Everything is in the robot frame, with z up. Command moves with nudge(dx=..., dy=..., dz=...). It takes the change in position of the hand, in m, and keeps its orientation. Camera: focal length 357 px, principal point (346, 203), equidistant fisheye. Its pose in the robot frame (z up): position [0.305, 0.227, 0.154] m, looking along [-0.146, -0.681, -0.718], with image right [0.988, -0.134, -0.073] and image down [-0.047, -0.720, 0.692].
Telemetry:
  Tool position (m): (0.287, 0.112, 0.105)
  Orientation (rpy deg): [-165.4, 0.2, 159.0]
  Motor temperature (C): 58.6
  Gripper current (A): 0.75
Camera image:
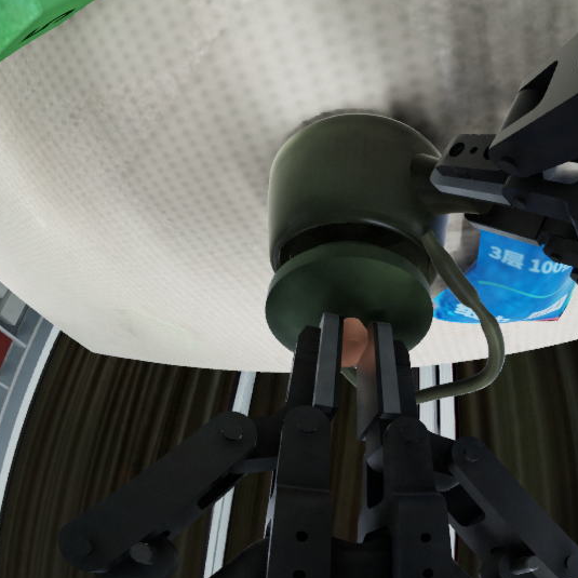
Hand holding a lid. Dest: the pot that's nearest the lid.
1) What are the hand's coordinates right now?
(0.287, 0.112, 0.105)
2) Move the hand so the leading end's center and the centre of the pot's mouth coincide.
nudge(dx=0.000, dy=-0.004, dz=-0.013)
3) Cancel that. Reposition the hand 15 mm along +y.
nudge(dx=0.000, dy=0.015, dz=0.000)
